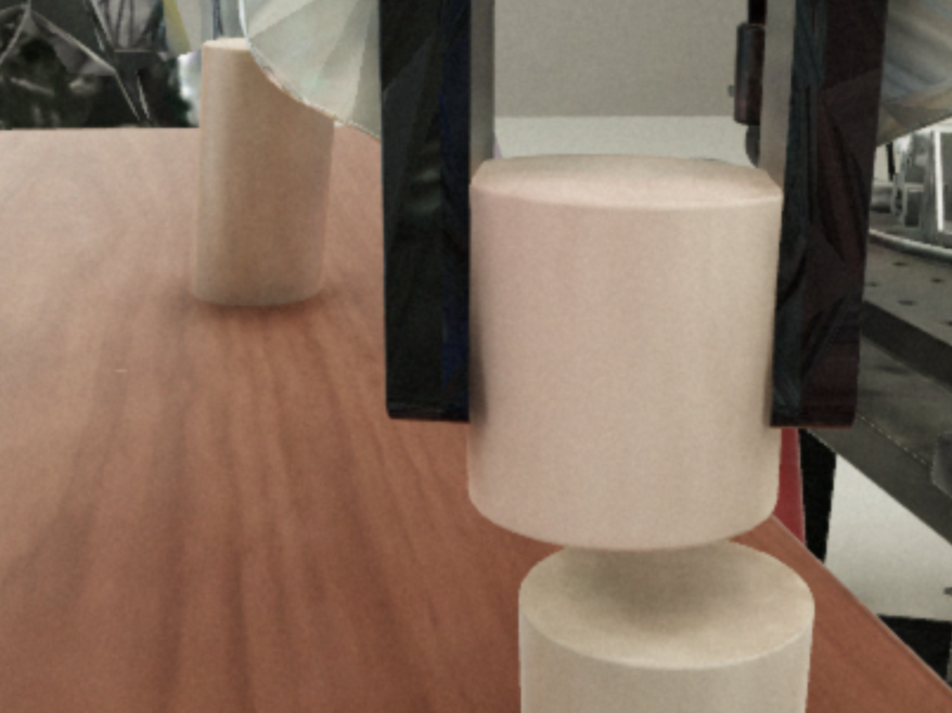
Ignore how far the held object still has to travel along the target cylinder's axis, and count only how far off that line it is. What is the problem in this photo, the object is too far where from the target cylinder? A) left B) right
A

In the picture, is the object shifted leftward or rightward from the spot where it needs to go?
It's shifted leftward.

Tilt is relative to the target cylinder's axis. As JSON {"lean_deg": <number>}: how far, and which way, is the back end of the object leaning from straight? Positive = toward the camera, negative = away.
{"lean_deg": -2}

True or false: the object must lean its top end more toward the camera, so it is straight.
True

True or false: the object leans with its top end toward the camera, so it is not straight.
False
